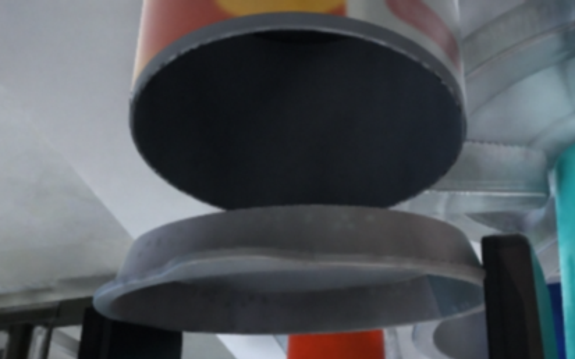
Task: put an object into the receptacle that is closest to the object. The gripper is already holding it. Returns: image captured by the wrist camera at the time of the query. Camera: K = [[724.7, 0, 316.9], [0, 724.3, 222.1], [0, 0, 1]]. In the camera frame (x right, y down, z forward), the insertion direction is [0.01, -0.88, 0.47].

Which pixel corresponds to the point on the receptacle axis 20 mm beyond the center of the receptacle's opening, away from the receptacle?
(295, 238)
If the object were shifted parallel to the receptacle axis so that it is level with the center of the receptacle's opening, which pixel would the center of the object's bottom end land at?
(303, 134)
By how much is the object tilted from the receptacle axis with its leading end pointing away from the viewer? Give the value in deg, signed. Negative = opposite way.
-12
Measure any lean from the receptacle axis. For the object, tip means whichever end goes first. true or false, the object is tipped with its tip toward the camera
true
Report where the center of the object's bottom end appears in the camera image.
(300, 254)
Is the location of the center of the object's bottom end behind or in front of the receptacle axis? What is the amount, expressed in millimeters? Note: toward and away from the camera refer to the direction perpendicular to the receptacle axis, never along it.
2.9 mm in front
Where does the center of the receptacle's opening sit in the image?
(298, 143)
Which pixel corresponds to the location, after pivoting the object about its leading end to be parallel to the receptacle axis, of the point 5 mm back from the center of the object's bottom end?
(299, 281)
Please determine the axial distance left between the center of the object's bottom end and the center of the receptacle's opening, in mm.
24.5
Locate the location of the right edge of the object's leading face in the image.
(467, 250)
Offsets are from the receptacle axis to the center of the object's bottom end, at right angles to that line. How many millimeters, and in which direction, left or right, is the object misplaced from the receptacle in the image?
0.8 mm, right
